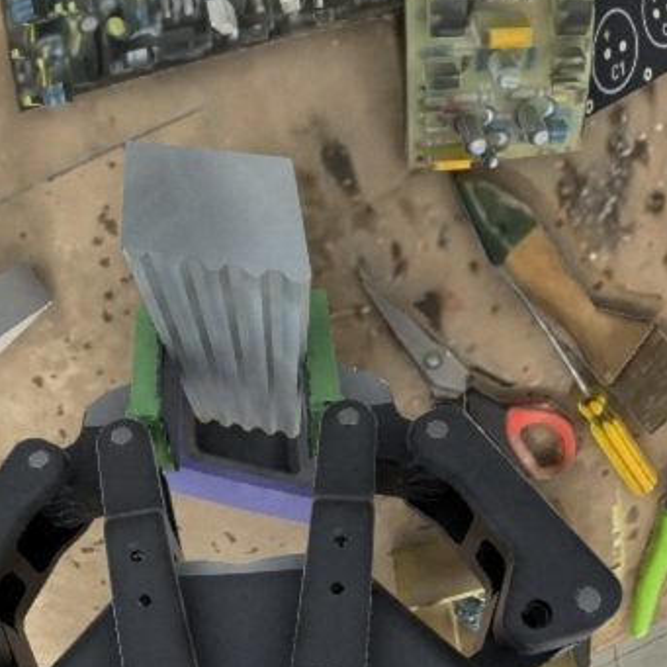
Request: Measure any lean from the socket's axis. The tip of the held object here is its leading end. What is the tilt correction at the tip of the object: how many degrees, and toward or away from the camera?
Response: 15.3° toward the camera
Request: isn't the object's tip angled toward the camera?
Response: no
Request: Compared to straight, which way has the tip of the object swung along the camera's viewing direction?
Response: Away from the camera
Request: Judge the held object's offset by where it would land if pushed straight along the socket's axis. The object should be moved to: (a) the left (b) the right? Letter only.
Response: b
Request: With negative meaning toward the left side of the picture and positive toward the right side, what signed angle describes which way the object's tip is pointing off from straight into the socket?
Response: +7.2°
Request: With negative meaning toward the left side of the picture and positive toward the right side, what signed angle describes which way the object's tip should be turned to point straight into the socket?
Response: -7.2°
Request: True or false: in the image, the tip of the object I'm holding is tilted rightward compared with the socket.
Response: True
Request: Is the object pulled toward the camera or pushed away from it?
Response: pushed
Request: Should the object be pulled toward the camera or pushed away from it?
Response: pulled
